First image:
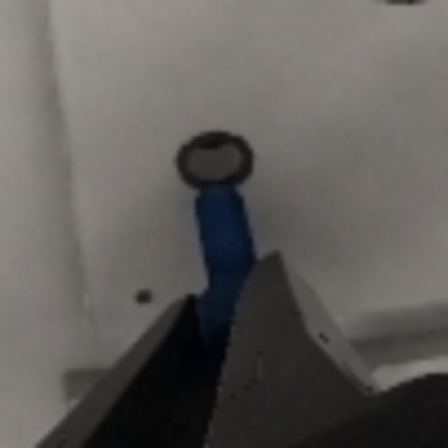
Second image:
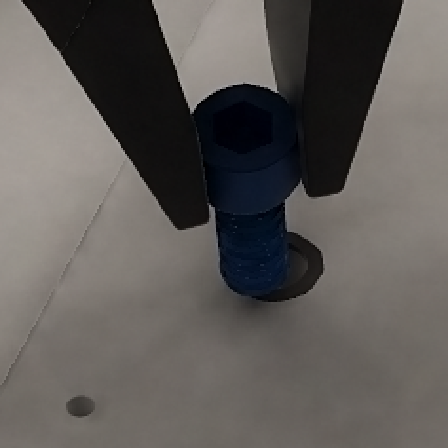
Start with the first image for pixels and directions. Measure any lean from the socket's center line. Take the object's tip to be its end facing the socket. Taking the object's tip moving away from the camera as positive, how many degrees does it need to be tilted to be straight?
12°
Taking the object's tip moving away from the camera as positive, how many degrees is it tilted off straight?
-12°
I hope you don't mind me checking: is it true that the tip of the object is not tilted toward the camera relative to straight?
No
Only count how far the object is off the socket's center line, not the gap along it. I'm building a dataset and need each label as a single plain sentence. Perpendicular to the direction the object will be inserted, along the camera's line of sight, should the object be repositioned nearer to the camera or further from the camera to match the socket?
It should be repositioned nearer to the camera.
